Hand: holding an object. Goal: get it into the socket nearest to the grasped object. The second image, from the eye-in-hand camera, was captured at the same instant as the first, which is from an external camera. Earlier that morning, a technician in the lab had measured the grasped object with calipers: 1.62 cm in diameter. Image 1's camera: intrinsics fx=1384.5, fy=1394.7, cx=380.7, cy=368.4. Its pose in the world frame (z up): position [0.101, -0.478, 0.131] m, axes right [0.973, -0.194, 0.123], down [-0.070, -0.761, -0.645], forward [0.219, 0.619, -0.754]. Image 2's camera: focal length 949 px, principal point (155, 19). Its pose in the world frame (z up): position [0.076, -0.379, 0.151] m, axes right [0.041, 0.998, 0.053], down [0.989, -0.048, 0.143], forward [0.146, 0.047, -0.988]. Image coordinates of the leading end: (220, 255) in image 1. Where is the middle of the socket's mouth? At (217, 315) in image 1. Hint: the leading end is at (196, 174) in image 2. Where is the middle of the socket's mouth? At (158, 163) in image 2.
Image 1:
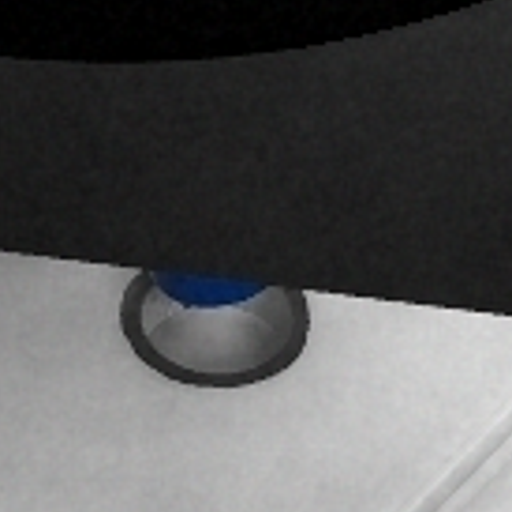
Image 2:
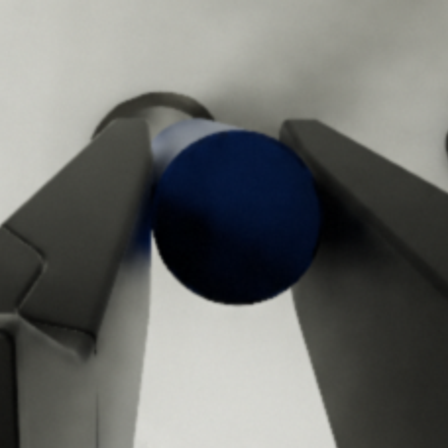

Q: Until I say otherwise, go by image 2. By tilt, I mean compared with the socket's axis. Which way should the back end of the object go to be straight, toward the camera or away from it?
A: Away from the camera, by 13°.

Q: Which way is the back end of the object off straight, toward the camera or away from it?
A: Toward the camera, by 13°.

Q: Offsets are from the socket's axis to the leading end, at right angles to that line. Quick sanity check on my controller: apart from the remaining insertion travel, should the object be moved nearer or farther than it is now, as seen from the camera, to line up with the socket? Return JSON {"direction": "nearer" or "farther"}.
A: {"direction": "nearer"}

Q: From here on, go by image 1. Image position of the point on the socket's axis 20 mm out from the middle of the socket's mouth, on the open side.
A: (224, 181)

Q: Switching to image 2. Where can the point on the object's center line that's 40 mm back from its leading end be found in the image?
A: (227, 206)

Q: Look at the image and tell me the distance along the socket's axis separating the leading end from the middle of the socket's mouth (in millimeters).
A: 4.2 mm

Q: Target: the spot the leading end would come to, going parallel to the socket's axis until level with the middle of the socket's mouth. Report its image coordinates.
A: (193, 166)

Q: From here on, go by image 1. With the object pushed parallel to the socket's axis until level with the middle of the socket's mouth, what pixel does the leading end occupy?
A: (219, 281)
